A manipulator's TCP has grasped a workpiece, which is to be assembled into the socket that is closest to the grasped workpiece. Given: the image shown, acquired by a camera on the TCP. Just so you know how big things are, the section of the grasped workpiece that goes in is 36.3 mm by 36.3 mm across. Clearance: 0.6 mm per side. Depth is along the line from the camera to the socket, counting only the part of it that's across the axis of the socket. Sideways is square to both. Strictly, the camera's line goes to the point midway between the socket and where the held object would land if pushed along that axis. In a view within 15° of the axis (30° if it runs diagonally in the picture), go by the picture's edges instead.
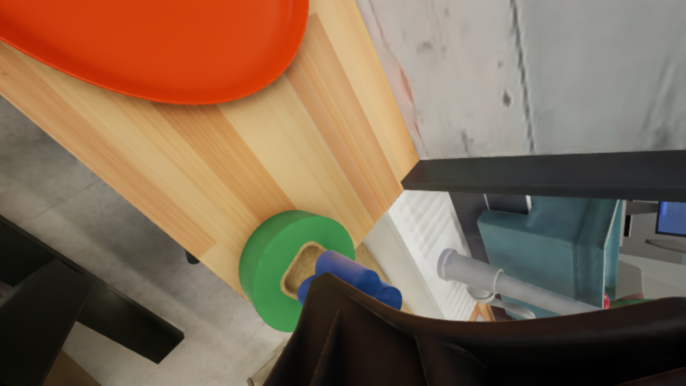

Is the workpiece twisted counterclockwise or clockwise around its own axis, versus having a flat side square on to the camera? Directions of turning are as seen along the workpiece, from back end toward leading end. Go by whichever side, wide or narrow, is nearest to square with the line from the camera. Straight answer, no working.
counterclockwise
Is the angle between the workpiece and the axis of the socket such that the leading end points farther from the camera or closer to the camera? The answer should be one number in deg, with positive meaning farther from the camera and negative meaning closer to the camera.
8
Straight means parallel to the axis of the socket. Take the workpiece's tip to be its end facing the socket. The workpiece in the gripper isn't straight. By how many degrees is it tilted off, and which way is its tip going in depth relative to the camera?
8°, tip away from the camera
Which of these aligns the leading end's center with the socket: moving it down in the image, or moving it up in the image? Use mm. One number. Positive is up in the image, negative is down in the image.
-0.9
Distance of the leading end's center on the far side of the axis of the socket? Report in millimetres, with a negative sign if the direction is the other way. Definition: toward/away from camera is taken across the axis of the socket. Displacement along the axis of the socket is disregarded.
-11.5
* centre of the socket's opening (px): (312, 273)
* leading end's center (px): (330, 284)
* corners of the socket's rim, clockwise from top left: (308, 240), (339, 262), (315, 305), (279, 287)
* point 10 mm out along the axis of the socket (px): (319, 278)
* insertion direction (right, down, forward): [-0.61, -0.08, 0.79]
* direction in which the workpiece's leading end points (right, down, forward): [-0.50, -0.03, 0.87]
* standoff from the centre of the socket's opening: 36.4 mm
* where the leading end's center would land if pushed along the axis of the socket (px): (302, 265)
